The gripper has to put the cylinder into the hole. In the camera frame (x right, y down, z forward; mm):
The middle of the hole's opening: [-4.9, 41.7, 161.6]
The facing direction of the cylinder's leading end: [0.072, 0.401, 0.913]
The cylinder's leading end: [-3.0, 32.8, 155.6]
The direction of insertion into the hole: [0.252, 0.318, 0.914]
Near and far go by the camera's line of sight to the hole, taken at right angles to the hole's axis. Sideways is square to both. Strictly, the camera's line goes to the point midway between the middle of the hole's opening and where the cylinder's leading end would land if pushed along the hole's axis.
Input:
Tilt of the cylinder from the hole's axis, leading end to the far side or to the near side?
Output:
Far side

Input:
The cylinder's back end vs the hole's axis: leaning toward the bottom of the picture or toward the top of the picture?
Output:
Up

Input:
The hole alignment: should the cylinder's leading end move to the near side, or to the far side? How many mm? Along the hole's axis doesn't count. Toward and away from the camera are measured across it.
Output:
1.4 mm to the far side

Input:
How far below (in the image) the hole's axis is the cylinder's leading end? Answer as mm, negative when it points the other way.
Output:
-7.5
